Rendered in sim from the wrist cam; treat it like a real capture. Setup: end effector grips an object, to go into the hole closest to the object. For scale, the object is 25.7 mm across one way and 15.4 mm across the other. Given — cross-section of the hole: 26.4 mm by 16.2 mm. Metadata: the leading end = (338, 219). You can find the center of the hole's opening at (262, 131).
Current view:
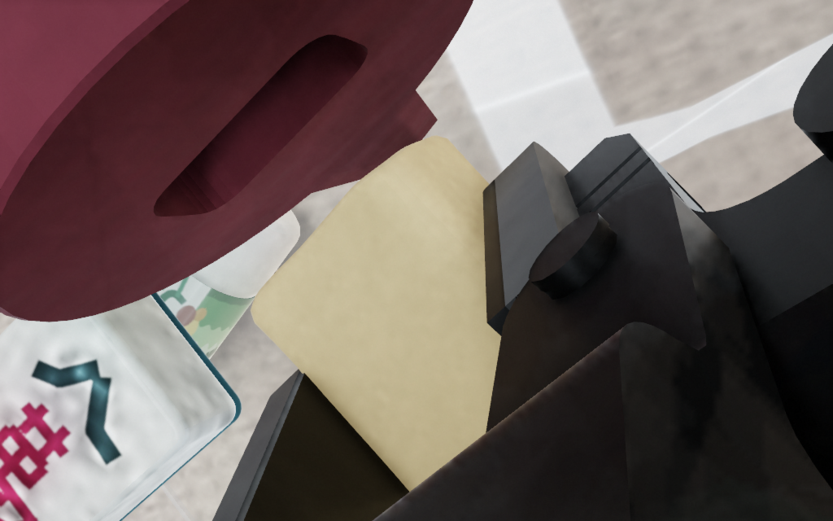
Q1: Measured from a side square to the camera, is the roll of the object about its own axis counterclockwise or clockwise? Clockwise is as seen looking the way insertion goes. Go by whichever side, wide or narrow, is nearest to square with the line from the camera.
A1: Counterclockwise

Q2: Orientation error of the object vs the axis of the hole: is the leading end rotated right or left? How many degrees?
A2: Left, 2°

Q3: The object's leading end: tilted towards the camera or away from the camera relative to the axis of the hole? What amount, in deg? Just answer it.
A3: Towards, 3°

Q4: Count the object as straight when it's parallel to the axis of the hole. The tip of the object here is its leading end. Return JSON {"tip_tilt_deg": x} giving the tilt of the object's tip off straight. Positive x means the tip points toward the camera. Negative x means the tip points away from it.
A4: {"tip_tilt_deg": 3}

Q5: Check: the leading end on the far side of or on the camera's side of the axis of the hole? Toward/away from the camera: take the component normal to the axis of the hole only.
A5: Camera's side

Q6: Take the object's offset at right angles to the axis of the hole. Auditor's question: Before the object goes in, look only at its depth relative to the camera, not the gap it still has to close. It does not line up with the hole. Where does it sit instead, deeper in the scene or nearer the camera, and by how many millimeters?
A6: Nearer the camera, 1.6 mm

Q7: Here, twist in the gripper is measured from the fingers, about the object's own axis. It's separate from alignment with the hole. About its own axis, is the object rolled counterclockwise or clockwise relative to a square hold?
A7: Counterclockwise

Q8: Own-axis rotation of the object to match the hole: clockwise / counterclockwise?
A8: Clockwise

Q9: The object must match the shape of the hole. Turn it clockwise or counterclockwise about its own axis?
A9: Clockwise
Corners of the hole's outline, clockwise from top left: (319, 27), (378, 51), (218, 213), (138, 217)
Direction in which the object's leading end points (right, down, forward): [-0.67, -0.74, 0.09]
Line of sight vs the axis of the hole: 70°
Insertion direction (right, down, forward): [-0.64, -0.76, 0.14]
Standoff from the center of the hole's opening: 12.7 mm
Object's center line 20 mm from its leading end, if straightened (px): (467, 373)
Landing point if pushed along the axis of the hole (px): (260, 125)
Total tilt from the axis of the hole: 4°
